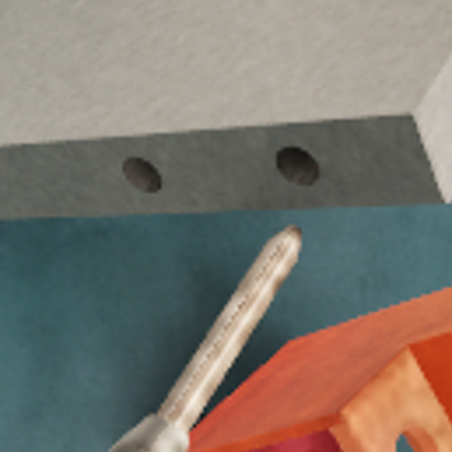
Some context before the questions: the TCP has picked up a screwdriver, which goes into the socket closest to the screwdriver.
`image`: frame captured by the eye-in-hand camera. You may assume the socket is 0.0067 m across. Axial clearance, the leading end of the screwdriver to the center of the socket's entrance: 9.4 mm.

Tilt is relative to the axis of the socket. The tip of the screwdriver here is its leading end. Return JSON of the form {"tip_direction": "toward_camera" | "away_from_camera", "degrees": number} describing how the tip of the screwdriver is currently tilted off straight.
{"tip_direction": "toward_camera", "degrees": 7}
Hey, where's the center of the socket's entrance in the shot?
(297, 166)
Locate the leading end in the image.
(295, 230)
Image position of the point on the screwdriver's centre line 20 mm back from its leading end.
(221, 345)
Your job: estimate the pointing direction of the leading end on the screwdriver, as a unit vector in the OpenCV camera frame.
[0.51, -0.81, 0.30]
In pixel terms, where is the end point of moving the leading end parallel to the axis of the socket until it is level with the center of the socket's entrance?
(325, 183)
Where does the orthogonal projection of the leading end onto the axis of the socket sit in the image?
(267, 212)
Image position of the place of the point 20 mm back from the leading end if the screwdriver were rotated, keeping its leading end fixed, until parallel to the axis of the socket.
(226, 336)
